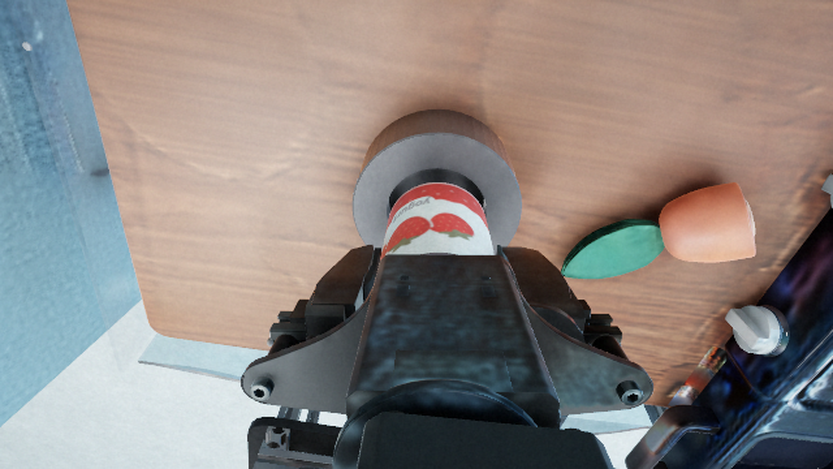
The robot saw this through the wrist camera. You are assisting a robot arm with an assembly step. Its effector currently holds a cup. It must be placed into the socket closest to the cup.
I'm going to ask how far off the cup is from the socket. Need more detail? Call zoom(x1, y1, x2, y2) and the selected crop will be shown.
zoom(340, 110, 520, 290)
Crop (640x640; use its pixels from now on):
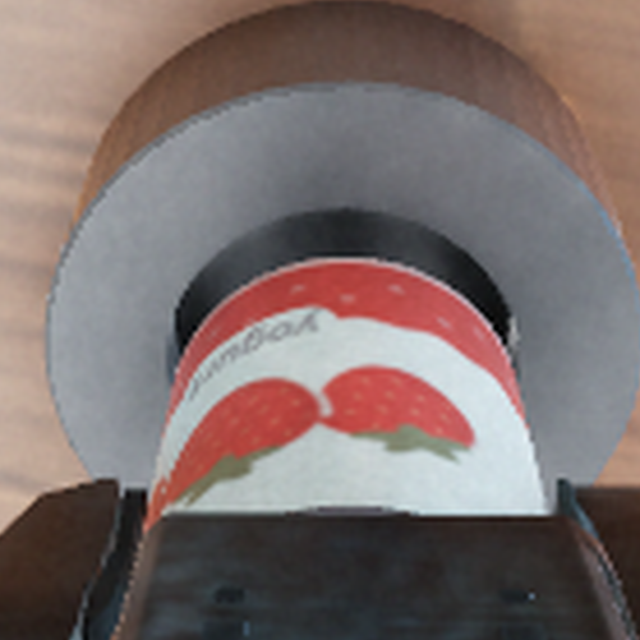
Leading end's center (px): (344, 414)
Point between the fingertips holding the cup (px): (346, 575)
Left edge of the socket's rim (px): (165, 369)
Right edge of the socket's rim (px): (518, 369)
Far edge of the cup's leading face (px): (343, 558)
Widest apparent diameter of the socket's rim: 353 px
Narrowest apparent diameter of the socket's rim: 300 px
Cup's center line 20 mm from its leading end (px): (345, 495)
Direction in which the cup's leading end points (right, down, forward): [0.03, -0.49, 0.87]
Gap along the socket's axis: 11.0 mm
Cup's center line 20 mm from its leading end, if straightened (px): (343, 507)
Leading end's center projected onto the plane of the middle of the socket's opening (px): (344, 370)

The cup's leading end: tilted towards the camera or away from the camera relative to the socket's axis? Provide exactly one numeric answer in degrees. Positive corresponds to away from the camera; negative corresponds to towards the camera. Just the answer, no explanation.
4.8

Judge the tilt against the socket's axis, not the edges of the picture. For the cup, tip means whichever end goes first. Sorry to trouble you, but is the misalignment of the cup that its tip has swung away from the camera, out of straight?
Yes

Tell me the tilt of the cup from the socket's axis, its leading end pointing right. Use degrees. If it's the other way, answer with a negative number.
-0.4

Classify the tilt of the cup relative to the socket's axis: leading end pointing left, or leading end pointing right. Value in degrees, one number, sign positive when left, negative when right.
0.4

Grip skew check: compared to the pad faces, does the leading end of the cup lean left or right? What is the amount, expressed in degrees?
Right, 0.3°
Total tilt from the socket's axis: 4.8°
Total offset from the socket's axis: 0.4 mm
